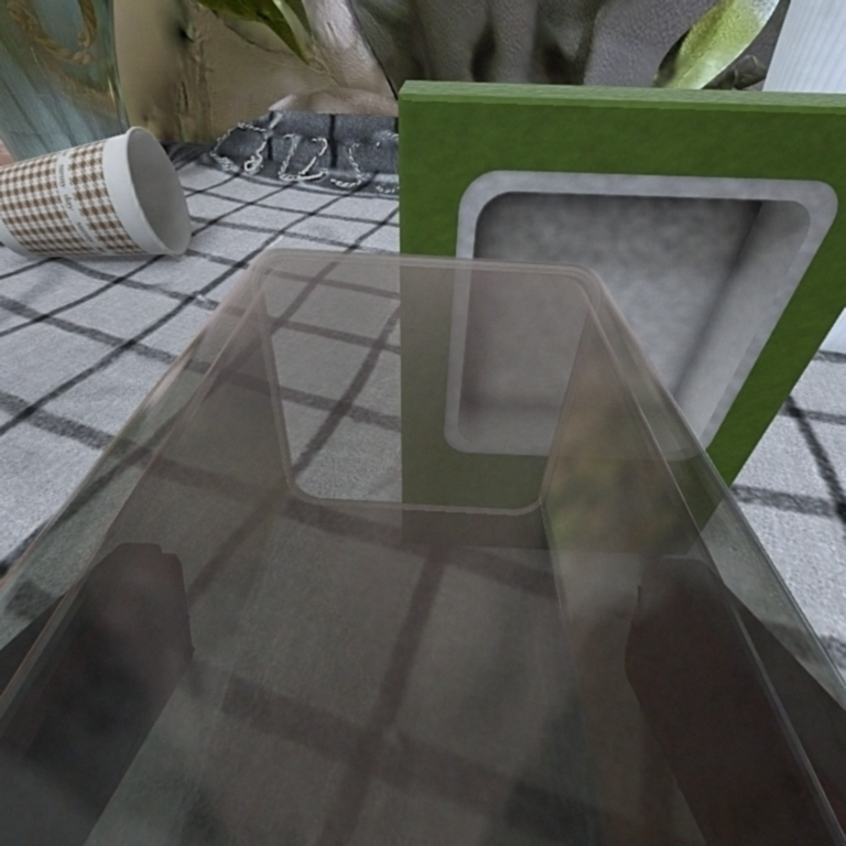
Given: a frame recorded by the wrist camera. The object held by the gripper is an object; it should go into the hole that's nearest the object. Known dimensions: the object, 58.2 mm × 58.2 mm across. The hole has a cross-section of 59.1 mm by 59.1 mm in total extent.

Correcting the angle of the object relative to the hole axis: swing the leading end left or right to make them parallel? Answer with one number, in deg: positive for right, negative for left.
1

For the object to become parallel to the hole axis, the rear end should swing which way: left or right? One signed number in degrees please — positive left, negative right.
1

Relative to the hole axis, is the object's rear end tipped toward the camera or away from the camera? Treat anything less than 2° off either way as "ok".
Toward

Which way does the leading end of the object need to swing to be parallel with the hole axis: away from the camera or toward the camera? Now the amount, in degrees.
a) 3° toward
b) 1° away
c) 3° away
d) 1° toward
a

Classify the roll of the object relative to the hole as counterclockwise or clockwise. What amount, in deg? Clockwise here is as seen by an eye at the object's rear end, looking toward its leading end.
Clockwise, 1°

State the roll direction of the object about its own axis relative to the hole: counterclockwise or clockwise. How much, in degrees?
Clockwise, 1°

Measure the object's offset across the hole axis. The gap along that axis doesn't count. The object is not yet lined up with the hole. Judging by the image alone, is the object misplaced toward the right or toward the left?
Toward the left

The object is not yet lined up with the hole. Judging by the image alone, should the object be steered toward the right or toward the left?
Toward the right

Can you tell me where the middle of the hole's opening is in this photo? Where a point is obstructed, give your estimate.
(605, 345)

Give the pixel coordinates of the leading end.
(420, 405)

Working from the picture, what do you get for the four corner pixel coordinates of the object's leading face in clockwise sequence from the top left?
(243, 244), (612, 264), (541, 515), (289, 501)

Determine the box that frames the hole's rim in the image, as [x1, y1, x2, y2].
[456, 190, 824, 452]

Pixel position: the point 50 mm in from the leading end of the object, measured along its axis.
(406, 663)

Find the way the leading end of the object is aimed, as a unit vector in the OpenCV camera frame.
[0.03, -0.60, 0.80]

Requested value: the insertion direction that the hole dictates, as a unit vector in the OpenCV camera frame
[0.03, -0.64, 0.76]

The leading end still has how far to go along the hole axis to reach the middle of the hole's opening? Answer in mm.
15.9 mm

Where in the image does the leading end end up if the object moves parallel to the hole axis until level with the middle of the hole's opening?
(423, 360)

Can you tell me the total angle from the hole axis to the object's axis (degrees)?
3°
